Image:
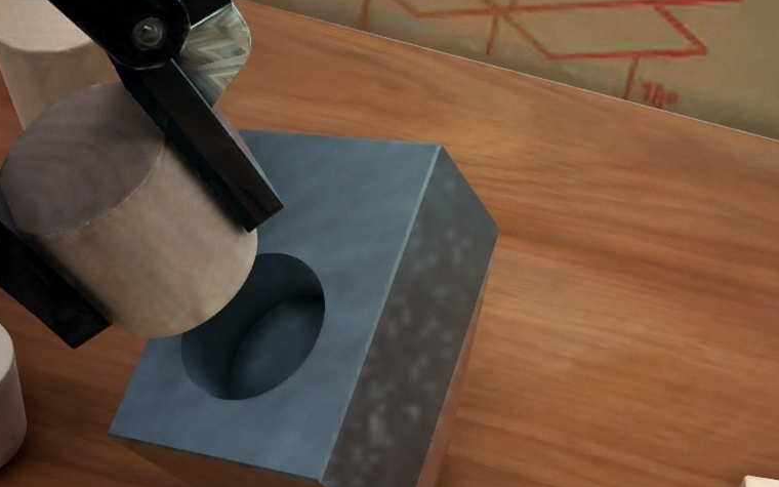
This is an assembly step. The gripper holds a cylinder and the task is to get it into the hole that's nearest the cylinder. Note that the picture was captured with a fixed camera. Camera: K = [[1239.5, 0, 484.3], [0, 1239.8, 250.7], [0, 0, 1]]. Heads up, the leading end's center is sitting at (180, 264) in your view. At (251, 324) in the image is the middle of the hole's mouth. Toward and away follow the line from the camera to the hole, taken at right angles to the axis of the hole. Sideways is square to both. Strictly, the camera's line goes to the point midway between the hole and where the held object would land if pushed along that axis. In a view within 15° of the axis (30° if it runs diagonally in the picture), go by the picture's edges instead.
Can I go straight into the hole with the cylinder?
No. Tilt the cylinder's rear end 5° down in the image, pivoting on its leading end. Then slide it straight in.
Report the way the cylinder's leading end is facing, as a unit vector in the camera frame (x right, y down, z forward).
[0.31, 0.54, 0.78]
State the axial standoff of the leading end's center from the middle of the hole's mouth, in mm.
23.7 mm
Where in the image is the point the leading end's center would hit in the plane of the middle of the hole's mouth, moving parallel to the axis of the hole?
(250, 324)
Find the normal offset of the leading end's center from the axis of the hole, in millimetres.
0.4 mm
